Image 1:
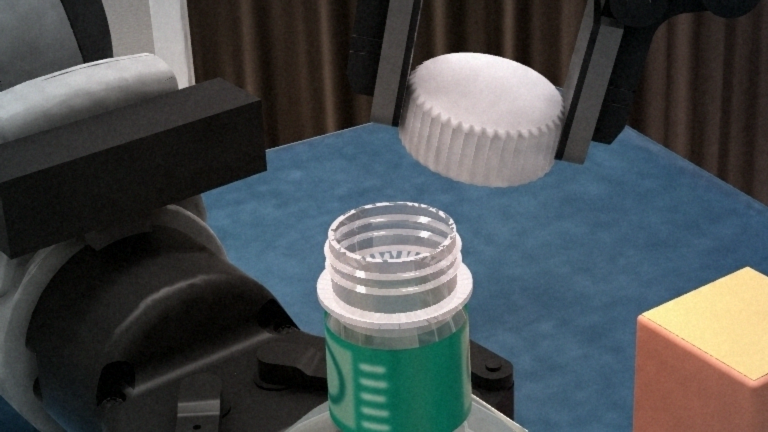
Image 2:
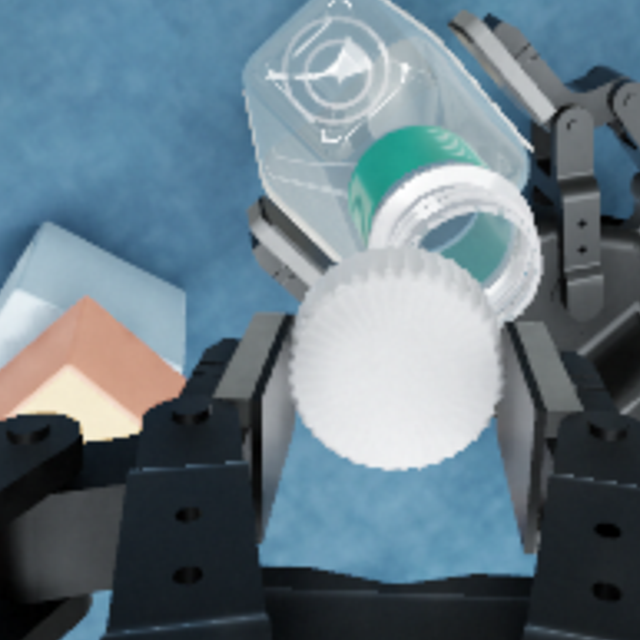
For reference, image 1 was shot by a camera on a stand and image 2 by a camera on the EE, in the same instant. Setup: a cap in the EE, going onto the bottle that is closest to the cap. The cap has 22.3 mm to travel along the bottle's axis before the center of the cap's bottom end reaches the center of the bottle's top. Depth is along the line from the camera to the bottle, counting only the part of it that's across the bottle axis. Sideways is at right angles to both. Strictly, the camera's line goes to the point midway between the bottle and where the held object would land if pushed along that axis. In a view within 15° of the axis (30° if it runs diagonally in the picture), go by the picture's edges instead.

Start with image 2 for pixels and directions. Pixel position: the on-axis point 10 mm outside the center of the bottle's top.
(485, 295)

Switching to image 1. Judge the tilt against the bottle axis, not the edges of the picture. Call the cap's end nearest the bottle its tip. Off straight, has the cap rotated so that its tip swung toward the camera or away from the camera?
Away from the camera

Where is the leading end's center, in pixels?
(476, 142)

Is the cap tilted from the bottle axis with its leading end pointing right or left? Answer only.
left

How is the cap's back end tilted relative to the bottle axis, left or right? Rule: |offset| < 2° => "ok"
right

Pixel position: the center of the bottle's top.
(392, 230)

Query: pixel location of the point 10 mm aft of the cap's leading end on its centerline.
(485, 105)

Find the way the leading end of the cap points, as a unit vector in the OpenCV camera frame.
[-0.16, 0.81, 0.56]

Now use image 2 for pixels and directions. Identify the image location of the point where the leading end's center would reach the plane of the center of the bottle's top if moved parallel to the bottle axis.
(374, 287)

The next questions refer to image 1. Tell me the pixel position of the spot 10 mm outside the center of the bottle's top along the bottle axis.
(390, 193)

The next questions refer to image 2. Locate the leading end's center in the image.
(396, 341)

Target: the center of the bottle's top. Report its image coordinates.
(471, 274)

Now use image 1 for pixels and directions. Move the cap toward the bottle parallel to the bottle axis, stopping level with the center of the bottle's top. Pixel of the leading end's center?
(478, 228)
